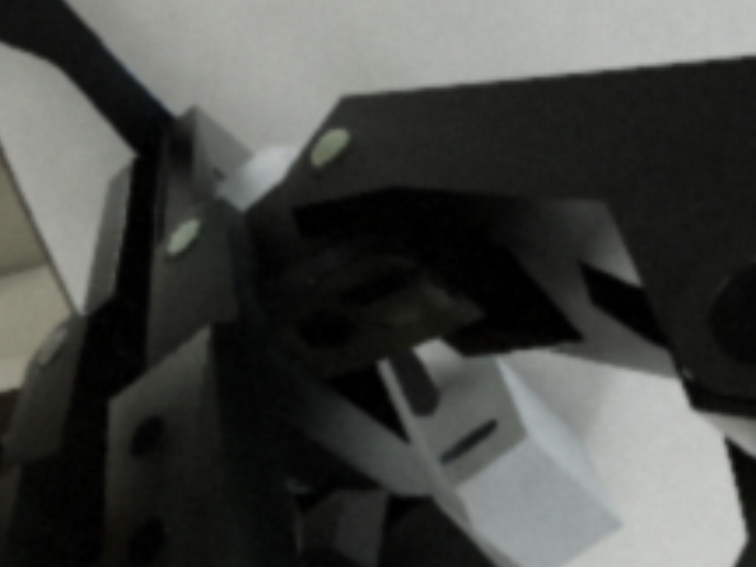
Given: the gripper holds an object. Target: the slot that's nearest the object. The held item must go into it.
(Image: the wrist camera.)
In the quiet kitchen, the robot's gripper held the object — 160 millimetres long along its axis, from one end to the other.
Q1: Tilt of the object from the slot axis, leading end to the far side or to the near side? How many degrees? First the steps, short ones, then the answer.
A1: If it were straight, the object would be seen about 57° from end-on
It's seen about 53° from end-on
Its back end leans 57 - 53 = 4° to the near side, so its leading end points to the far side
=> 4° to the far side
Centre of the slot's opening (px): [468, 442]
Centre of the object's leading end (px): [431, 410]
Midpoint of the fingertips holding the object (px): [199, 179]
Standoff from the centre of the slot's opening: 13.6 mm
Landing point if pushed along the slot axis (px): [472, 447]
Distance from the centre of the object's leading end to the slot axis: 2.2 mm
